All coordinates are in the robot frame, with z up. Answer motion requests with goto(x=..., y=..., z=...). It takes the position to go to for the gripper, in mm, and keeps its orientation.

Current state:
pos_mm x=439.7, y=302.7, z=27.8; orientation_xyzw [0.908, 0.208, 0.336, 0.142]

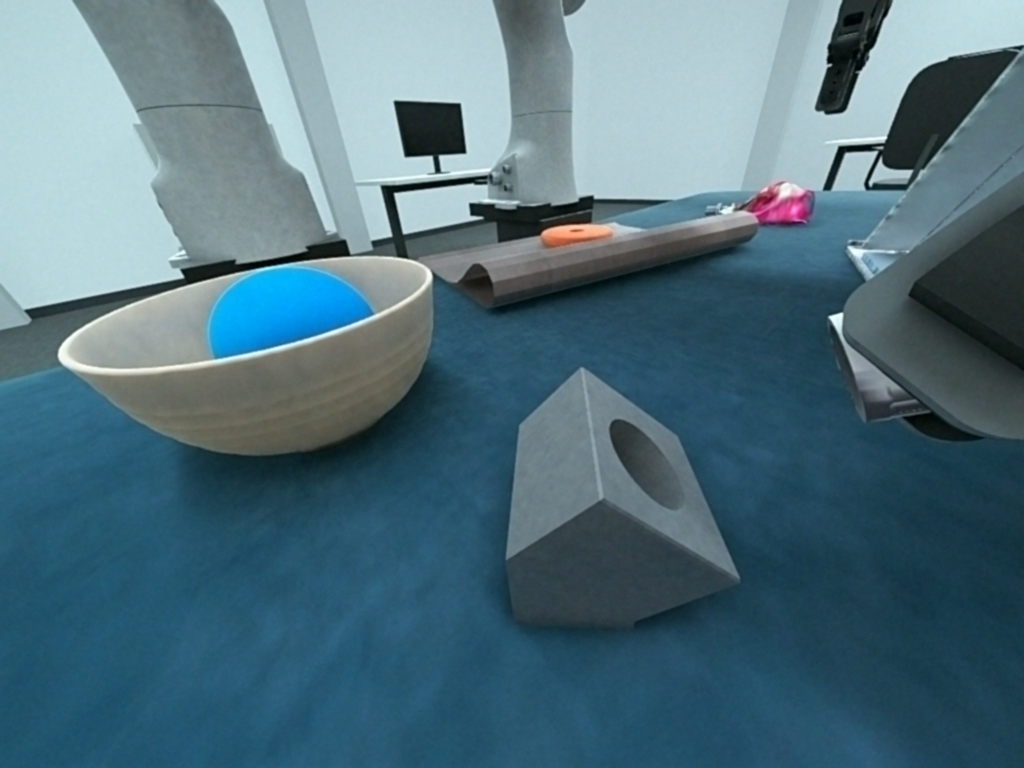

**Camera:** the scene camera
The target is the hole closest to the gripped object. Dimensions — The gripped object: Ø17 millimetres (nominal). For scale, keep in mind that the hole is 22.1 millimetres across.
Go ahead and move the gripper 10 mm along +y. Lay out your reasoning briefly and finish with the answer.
Now at x=439.7, y=302.7, z=27.8
Move by x=0.0, y=10.0, z=0.0
x: 439.7 + 0.0 = 439.7
y: 302.7 + 10.0 = 312.7
z: 27.8 + 0.0 = 27.8
So: goto(x=439.7, y=312.7, z=27.8)
